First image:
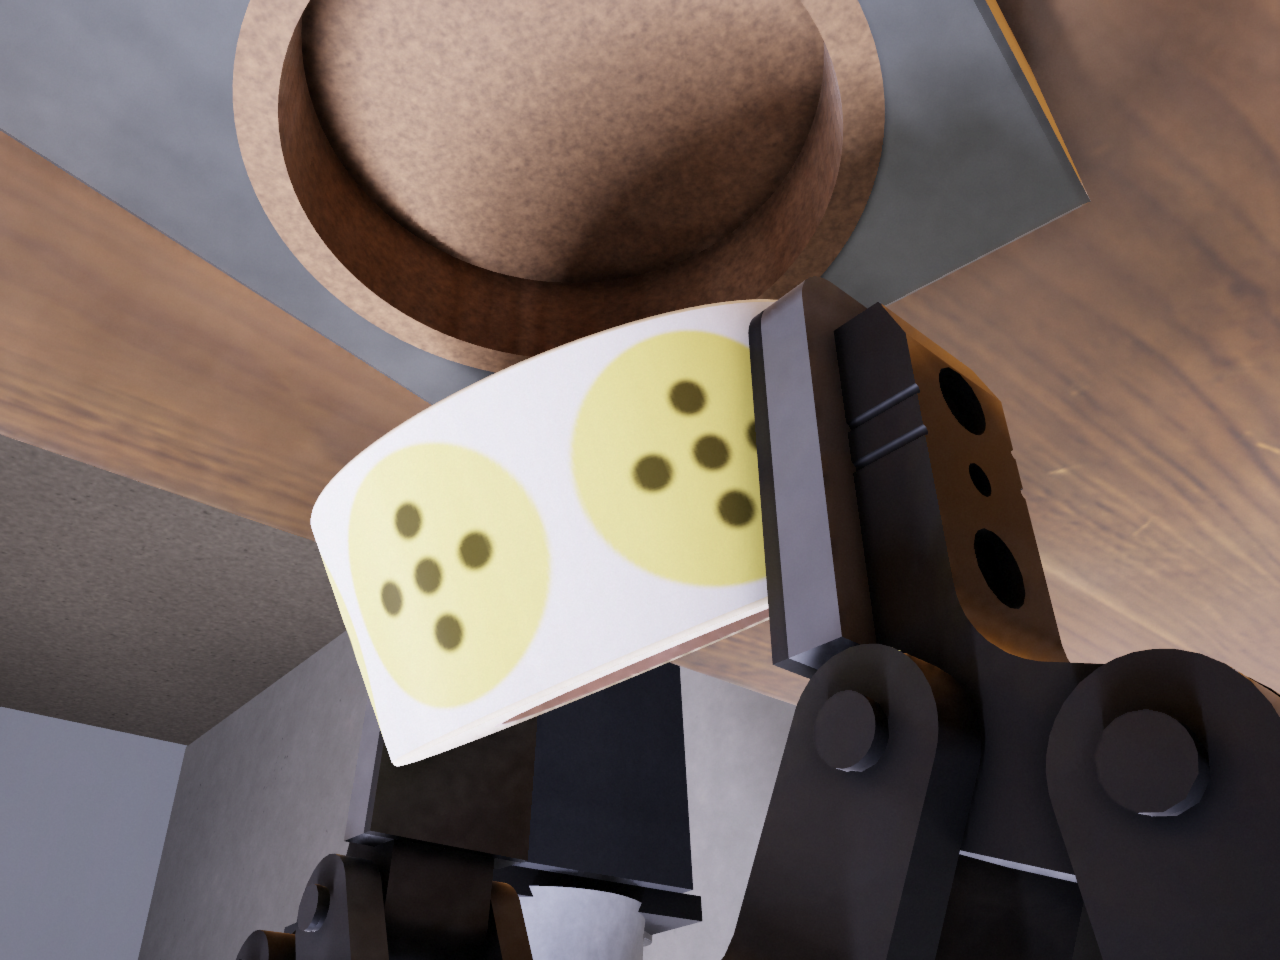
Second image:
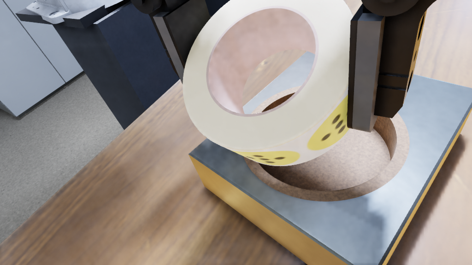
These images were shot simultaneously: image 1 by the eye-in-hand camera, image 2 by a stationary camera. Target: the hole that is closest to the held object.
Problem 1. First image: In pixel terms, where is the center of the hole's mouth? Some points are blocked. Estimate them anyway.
(566, 173)
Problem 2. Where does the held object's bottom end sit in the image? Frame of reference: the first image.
(577, 438)
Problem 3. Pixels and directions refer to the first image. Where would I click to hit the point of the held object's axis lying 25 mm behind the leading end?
(657, 635)
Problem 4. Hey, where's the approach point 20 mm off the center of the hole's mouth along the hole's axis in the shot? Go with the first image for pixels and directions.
(564, 287)
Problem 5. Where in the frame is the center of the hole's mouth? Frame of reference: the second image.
(318, 131)
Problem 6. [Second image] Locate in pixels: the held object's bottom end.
(283, 91)
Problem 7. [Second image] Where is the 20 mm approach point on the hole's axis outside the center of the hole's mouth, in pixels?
(318, 100)
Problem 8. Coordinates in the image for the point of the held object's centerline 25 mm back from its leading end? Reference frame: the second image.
(259, 62)
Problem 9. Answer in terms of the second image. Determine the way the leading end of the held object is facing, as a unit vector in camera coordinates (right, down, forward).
[0.47, 0.28, 0.84]
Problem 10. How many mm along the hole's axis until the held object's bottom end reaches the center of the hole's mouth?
30 mm
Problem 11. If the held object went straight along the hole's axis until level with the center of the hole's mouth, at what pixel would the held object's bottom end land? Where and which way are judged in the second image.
(289, 139)
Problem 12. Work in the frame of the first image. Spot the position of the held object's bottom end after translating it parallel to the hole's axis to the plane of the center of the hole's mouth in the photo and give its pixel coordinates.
(578, 264)
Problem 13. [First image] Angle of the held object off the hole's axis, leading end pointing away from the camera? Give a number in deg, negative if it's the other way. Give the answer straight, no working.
-21
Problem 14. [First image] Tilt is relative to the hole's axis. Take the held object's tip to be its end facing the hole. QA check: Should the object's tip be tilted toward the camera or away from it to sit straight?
The tip should be tilted 21° away from the camera.
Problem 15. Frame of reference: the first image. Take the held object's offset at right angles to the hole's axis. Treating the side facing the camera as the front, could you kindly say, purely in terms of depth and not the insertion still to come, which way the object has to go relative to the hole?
Toward the front
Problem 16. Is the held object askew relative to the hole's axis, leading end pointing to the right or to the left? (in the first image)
Left
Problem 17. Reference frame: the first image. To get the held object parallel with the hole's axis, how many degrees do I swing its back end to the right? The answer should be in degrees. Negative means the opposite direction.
-22
